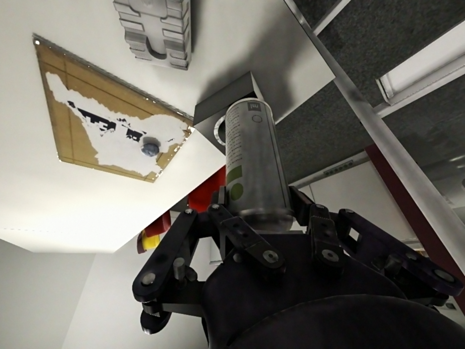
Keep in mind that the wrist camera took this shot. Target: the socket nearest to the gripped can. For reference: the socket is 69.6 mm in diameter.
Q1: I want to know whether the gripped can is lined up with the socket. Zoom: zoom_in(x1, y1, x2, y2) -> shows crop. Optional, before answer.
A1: zoom_in(180, 10, 420, 250)
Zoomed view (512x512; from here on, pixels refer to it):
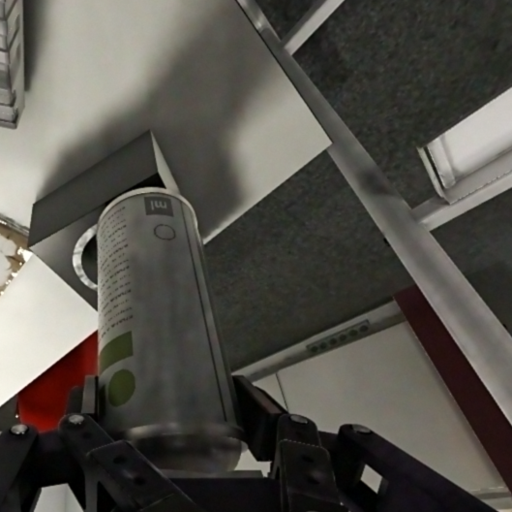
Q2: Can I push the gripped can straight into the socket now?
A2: No. Shift the gripped can 15.1 mm left and 31.4 mm away from the camera. Then slide it straight in.
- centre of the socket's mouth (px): (127, 261)
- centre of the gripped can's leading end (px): (145, 233)
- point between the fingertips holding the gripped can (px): (161, 390)
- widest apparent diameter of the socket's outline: 93 px
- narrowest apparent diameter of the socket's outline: 69 px
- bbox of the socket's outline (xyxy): [81, 222, 173, 292]
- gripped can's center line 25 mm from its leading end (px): (149, 261)
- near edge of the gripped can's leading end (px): (142, 187)
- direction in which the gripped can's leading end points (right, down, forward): [-0.03, -0.86, 0.51]
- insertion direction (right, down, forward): [-0.04, -0.86, 0.51]
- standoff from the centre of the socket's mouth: 9.1 mm
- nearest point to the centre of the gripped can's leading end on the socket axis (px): (128, 270)
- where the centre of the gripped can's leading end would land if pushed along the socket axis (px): (144, 224)
